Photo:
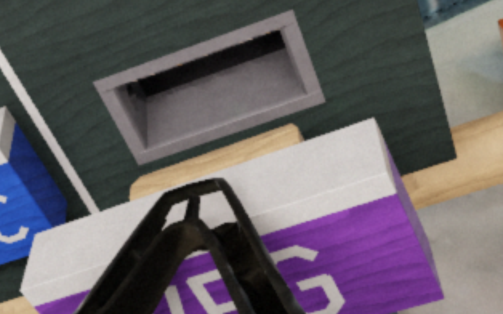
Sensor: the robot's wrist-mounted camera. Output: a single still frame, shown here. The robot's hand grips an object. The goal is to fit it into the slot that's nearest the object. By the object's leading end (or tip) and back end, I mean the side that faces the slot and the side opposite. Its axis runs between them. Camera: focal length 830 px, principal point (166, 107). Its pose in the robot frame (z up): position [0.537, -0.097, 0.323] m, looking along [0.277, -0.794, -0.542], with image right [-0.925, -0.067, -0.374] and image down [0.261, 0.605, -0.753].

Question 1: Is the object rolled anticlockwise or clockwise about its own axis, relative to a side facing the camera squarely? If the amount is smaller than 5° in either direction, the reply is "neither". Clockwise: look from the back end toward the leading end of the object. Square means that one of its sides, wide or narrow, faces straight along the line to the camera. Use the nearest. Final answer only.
Anticlockwise

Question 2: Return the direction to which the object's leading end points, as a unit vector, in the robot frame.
[0.02, -1.00, -0.03]

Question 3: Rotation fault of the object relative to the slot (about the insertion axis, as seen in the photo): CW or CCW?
CCW

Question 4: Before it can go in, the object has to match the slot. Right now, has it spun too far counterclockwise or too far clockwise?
counterclockwise

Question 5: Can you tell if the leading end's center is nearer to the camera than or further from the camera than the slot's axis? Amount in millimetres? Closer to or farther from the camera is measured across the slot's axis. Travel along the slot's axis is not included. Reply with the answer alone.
Further, 8.1 mm

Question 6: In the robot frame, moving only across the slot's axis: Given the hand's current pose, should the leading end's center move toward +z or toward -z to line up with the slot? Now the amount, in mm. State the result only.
+z, 8.1 mm

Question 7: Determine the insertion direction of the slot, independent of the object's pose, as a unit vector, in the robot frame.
[0.11, -0.99, 0.01]

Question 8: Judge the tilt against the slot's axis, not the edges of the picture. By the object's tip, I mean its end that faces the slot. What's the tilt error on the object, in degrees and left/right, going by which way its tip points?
6° right

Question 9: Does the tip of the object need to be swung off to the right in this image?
No.
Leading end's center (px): (228, 174)
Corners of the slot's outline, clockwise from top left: (114, 88), (280, 29), (305, 95), (146, 149)
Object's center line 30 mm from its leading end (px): (228, 272)
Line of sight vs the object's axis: 40°
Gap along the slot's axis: 21.7 mm
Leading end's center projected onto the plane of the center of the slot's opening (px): (219, 118)
